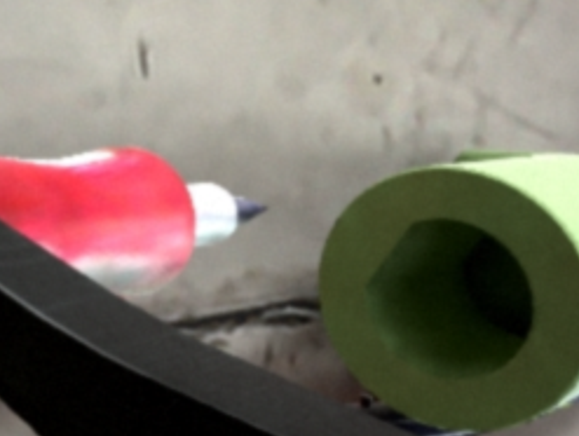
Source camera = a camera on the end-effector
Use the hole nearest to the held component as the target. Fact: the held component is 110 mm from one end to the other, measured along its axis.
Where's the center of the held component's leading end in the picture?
(268, 208)
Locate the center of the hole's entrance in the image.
(444, 298)
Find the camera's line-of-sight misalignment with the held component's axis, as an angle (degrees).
29 degrees
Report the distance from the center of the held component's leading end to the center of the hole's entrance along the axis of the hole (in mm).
10.1 mm
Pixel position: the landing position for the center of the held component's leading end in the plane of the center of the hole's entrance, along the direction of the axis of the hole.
(304, 203)
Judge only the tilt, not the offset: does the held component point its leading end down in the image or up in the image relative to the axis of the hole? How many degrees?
down, 1 degree
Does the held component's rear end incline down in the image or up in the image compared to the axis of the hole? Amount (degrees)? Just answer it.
up, 1 degree
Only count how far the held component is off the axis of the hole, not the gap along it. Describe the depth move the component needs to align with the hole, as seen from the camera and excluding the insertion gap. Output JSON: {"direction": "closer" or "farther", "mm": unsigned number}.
{"direction": "closer", "mm": 15.4}
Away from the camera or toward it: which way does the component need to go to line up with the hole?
toward
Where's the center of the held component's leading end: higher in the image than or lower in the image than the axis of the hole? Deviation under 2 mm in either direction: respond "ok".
higher
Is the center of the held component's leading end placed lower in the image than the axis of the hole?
no
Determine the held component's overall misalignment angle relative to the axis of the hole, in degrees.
1 degree
